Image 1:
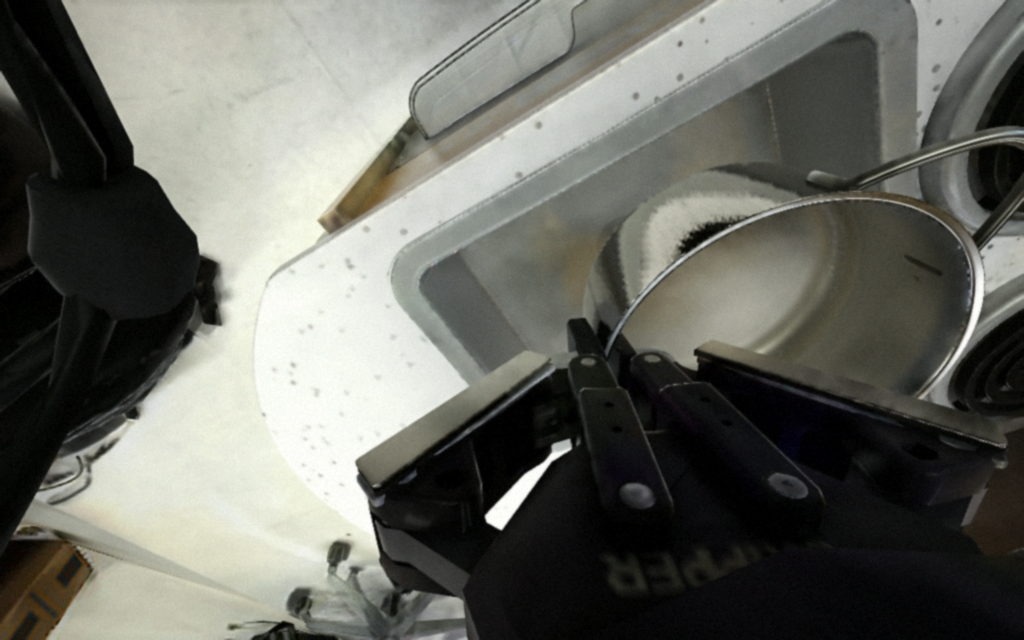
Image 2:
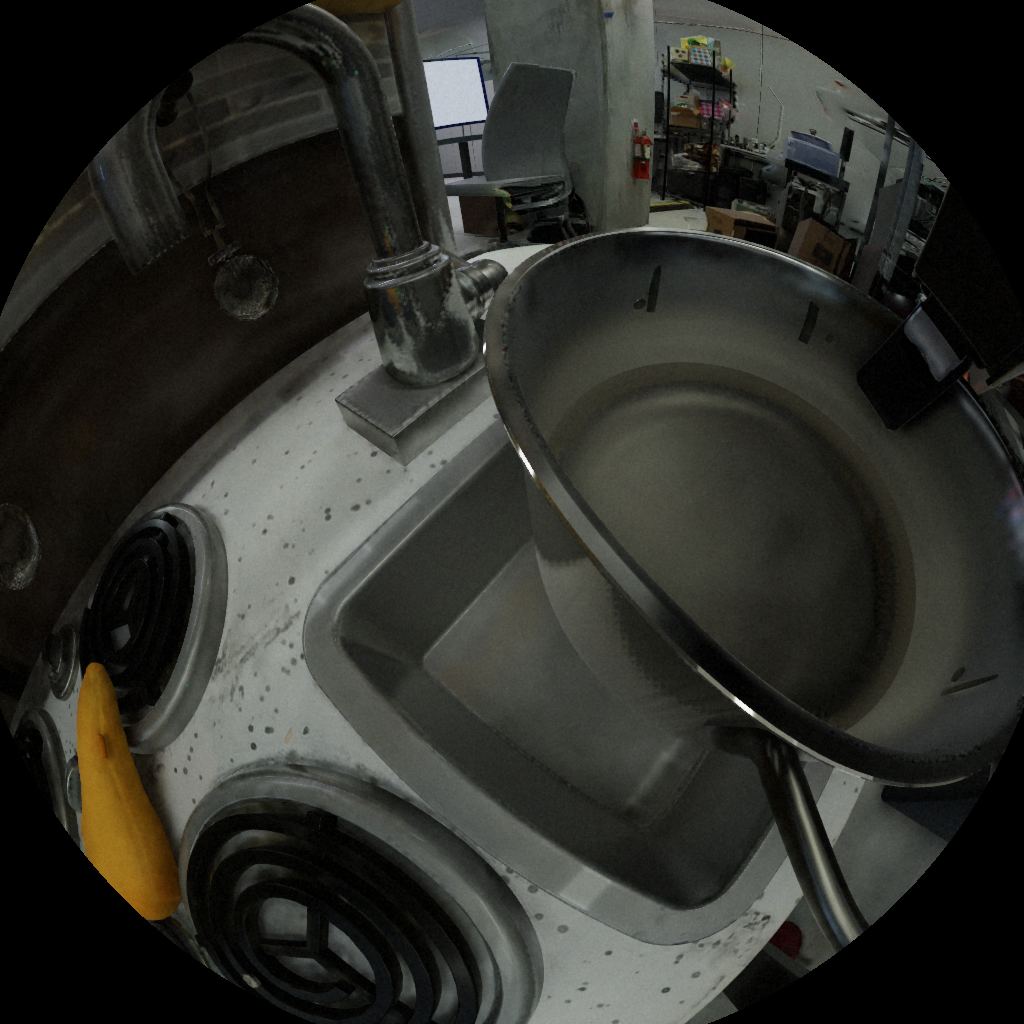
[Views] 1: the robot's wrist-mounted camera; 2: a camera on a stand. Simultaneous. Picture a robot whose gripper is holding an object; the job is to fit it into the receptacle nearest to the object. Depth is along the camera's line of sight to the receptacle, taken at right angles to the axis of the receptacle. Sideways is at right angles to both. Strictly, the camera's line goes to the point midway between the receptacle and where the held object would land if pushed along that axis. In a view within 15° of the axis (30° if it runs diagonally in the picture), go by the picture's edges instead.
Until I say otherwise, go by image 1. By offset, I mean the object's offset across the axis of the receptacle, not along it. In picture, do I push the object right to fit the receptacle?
No

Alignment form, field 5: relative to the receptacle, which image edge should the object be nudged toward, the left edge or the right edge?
Left edge

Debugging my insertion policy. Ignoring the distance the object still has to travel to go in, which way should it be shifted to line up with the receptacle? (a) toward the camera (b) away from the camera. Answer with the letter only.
b

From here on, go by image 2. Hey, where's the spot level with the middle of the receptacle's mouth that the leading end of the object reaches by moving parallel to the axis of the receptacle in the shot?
[708, 573]

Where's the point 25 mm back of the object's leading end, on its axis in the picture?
[781, 481]

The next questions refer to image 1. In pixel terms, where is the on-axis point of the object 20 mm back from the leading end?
[722, 309]

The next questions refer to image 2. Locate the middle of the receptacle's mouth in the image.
[692, 521]

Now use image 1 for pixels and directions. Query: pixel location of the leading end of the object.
[703, 286]

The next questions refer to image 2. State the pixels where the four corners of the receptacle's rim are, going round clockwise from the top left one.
[322, 626], [637, 327], [873, 451], [700, 918]

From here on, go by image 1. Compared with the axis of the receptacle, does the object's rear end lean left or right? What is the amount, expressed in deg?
0 degrees

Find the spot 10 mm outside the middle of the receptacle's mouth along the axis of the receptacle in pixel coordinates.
[667, 303]

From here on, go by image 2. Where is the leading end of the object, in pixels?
[740, 534]

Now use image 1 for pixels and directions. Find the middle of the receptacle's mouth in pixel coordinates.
[661, 294]

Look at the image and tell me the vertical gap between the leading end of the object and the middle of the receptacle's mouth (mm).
26.8

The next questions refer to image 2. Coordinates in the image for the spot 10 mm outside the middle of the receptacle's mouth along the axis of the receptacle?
[700, 505]

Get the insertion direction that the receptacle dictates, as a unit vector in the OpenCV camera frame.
[0.08, 0.55, 0.83]

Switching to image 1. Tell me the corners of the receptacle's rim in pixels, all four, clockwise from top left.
[406, 279], [876, 16], [886, 307], [544, 445]

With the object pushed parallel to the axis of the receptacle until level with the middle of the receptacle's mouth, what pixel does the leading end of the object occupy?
[681, 260]

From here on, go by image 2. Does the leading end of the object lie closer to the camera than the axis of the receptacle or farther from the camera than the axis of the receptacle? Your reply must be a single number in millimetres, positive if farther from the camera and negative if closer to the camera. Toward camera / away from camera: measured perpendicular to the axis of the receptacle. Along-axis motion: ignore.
-14.1

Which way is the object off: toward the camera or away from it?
Toward the camera, 14.1 mm.
